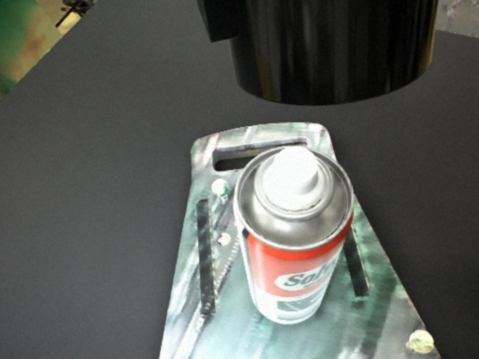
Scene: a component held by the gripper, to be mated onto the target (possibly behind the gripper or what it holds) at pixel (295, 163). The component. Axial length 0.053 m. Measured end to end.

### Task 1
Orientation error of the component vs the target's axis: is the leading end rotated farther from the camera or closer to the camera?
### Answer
closer

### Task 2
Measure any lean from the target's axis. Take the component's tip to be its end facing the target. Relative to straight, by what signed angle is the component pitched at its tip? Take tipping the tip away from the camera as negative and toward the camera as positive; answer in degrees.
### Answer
+20°

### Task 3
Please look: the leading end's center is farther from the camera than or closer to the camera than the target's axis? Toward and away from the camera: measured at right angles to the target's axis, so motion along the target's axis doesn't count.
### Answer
farther

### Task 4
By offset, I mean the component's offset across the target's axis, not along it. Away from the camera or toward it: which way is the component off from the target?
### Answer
away

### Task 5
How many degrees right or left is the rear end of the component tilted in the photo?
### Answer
9° left.

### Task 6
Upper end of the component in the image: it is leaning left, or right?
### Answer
left

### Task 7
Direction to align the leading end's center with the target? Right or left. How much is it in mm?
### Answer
6.4 mm left

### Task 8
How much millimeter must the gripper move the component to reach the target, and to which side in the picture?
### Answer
6.4 mm to the left

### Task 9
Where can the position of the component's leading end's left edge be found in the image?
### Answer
[236, 68]

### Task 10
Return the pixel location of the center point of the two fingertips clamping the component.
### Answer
[322, 8]

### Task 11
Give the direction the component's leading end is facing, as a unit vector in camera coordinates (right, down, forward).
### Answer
[0.16, 0.78, 0.60]

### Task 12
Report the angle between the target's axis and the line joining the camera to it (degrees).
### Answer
33

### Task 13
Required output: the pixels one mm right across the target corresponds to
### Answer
2.7

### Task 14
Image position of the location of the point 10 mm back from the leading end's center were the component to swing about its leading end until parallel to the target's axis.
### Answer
[331, 31]

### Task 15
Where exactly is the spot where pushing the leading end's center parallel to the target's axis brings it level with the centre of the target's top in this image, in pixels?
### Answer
[314, 152]

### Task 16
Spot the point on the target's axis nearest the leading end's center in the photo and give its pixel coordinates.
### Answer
[302, 74]

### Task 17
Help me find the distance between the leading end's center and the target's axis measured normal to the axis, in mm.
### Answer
8.6
